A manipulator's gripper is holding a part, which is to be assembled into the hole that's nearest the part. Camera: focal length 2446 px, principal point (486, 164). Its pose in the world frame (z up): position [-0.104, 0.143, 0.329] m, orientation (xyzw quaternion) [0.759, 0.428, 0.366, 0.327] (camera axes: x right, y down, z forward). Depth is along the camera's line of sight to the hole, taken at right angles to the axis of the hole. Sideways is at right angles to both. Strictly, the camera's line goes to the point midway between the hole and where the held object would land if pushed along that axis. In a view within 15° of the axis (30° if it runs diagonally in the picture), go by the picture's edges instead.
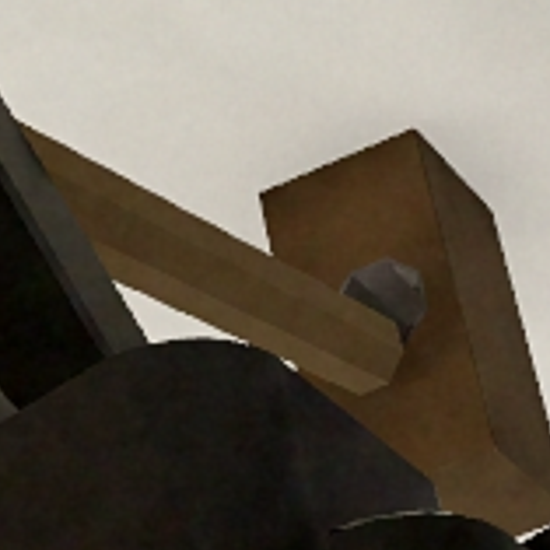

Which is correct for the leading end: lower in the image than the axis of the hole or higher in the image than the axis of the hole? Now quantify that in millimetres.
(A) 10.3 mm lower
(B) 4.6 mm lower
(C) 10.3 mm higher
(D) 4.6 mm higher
B
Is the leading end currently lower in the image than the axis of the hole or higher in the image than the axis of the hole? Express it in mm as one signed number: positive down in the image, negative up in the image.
4.6
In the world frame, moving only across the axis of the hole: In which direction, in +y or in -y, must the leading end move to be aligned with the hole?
+y
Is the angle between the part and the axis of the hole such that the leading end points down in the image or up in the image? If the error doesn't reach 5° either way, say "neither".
Up
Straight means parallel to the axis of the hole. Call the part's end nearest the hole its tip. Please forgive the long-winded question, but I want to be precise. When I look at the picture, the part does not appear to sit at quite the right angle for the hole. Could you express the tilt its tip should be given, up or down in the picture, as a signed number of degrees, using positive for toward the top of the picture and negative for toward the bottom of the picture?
-7°
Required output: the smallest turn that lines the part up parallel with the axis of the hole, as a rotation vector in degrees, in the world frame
[0, -5, -5]
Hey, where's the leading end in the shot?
(364, 352)
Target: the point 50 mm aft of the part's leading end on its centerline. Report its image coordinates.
(101, 221)
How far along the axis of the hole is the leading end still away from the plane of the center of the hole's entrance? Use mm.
6.2 mm
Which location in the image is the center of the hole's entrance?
(378, 307)
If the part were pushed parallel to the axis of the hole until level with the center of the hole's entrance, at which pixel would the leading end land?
(388, 372)
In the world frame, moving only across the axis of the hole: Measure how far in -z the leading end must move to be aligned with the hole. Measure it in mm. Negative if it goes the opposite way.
7.8
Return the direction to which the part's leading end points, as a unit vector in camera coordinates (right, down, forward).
[0.42, 0.30, 0.86]
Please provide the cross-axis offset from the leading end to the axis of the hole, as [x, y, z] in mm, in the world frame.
[0.0, 1.0, -7.8]
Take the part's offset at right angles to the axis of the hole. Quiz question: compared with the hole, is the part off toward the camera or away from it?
Toward it
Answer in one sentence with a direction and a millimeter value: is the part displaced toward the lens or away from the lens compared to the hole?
It is displaced 6.4 mm toward the lens.
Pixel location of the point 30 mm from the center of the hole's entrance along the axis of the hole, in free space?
(255, 197)
